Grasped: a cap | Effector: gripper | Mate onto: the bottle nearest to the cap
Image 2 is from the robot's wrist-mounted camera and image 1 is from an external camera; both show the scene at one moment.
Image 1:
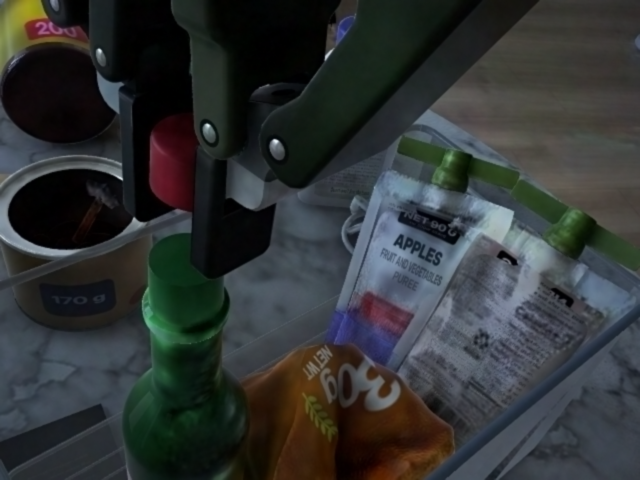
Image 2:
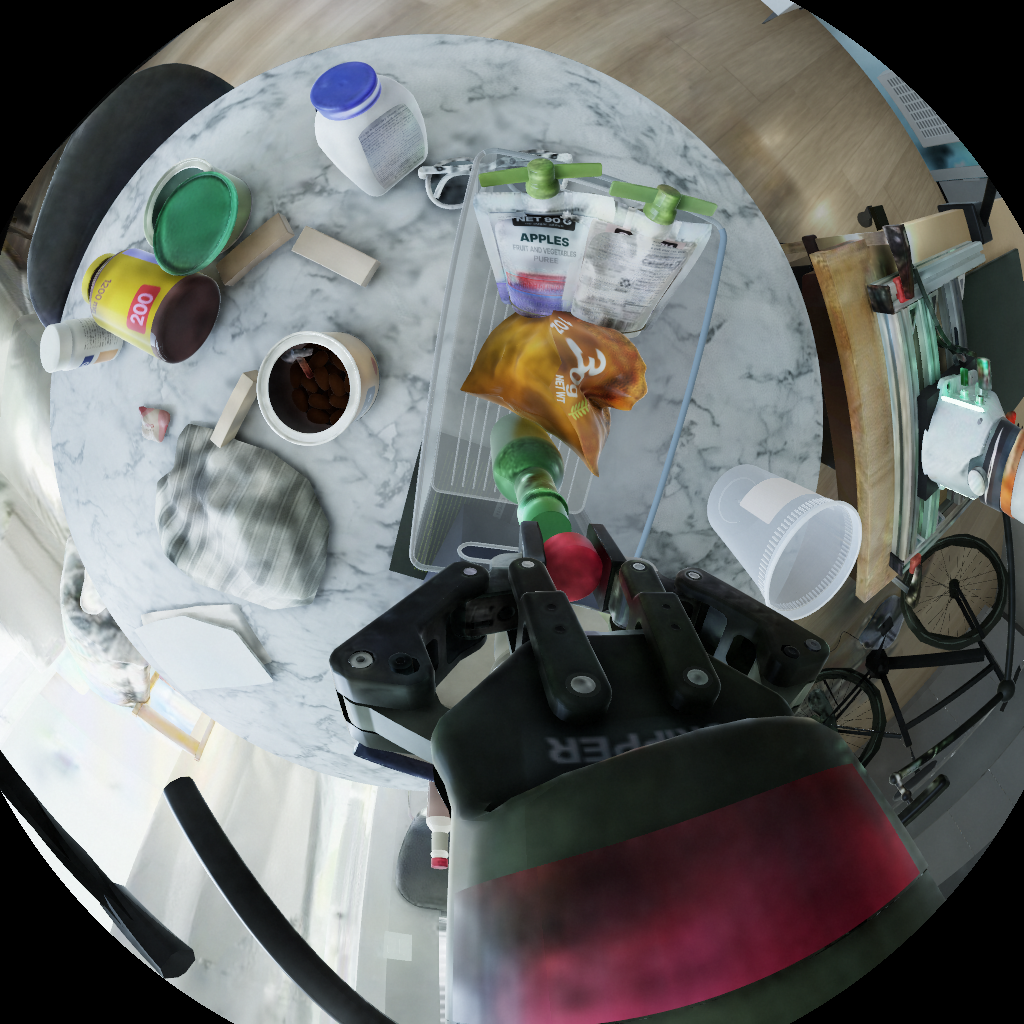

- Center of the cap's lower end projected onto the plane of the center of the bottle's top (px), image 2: (554, 528)
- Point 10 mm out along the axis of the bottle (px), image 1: (186, 232)
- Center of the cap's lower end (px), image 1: (198, 184)
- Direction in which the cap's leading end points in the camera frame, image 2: [-0.07, -0.34, 0.94]
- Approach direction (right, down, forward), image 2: [-0.07, -0.41, 0.91]
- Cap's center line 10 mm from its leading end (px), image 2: (570, 571)
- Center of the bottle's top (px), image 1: (186, 258)
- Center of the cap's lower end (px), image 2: (566, 559)
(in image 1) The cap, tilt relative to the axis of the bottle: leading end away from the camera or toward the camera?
Toward
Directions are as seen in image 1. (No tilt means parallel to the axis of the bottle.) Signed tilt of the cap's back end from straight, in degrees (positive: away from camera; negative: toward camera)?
+3.3°
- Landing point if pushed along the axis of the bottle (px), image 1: (197, 259)
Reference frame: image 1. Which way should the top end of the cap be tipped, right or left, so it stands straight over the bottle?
It should be tipped left.
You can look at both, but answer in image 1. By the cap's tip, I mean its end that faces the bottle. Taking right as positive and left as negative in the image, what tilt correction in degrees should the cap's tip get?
3.0°
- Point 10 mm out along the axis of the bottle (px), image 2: (552, 542)
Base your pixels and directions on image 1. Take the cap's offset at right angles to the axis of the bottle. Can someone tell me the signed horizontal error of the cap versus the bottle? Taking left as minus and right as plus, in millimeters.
+3 mm
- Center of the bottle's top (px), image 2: (549, 532)
